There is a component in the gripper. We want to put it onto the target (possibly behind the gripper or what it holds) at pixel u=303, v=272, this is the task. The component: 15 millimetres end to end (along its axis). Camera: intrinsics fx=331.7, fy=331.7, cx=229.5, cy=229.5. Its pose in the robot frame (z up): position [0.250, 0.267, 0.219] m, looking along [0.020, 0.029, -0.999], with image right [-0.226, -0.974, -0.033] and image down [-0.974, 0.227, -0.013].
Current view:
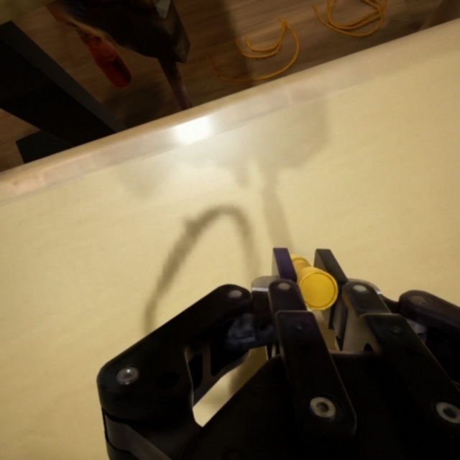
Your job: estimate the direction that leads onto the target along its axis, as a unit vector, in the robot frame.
[0.00, 0.00, -1.00]

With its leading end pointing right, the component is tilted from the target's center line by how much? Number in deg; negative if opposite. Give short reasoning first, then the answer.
Leading end at [310, 284]
10 mm back along its center line: [315, 288]
If it were straight, that would be at [315, 288]
The difference has a component of 0.1 px left
At about 2.54 px/mm, that's 0.1 / 2.54 = 0.0 mm
Its tail end leans asin(0.0 / 10) = 0° that way
Answer: 0

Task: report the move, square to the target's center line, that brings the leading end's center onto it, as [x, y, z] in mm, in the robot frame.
[-0.4, -4.4, 0.0]

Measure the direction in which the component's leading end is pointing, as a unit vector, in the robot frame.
[0.00, 0.00, -1.00]

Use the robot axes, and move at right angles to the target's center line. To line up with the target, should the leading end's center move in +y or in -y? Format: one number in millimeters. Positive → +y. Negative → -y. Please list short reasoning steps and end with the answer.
Move right ≈ 4.4 mm, along [-0.23, -0.97, 0.00]
Move down in the image ≈ -0.6 mm, along [-0.97, 0.23, 0.00]
y: 4.4 × -0.97 + -0.6 × 0.23 = -4.4 mm
Answer: -4.4

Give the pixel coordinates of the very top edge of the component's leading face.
[309, 266]

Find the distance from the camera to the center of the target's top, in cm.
18.7 cm

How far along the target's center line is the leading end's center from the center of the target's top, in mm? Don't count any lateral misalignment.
Can't tell exactly from nearly end-on: roughly 35 to 54 mm. A side view would settle it.

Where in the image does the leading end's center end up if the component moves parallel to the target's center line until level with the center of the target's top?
[294, 273]

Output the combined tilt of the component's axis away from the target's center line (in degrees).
0
